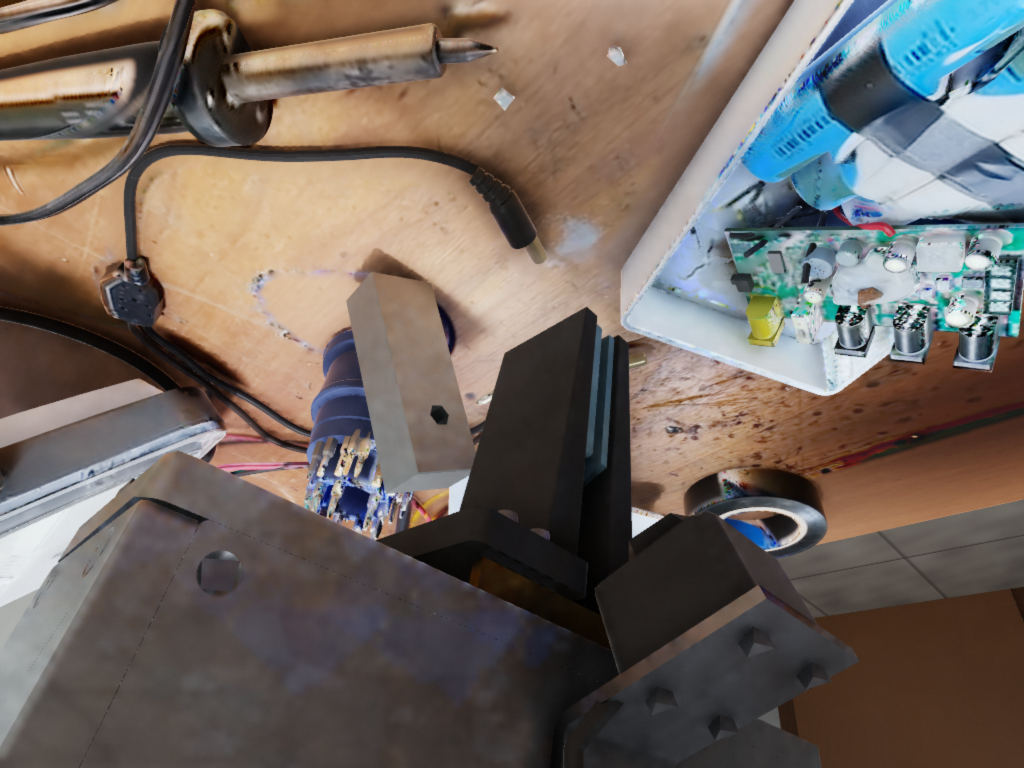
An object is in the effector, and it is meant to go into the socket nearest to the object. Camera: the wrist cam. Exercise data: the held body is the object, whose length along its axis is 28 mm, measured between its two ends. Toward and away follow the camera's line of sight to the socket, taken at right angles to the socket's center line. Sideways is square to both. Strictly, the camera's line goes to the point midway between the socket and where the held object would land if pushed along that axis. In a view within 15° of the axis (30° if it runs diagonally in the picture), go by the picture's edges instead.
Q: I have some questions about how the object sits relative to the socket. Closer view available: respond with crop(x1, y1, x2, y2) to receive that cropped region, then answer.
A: crop(400, 380, 500, 480)
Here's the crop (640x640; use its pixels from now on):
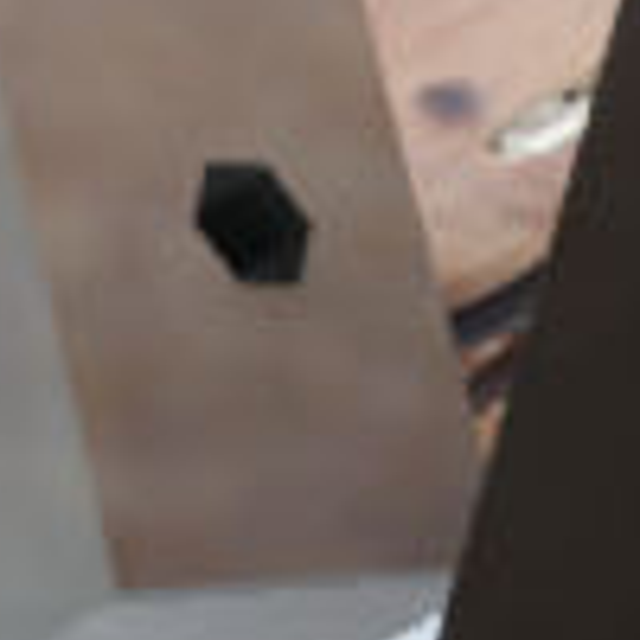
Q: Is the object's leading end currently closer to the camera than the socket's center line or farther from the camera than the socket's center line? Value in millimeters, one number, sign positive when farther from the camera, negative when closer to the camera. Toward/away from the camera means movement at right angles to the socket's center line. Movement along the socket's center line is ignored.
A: -4.4
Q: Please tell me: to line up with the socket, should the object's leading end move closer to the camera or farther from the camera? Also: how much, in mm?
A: farther, 4.4 mm
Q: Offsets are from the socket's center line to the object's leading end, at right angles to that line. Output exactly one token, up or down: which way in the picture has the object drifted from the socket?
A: down
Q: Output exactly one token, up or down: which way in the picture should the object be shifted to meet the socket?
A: up
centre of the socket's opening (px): (253, 223)
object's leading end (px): (493, 150)
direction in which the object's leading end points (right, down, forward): [-0.68, 0.35, 0.64]
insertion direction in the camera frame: [-0.63, 0.43, 0.65]
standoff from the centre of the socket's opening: 21.4 mm
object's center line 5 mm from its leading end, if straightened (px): (556, 106)
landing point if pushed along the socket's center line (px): (245, 322)
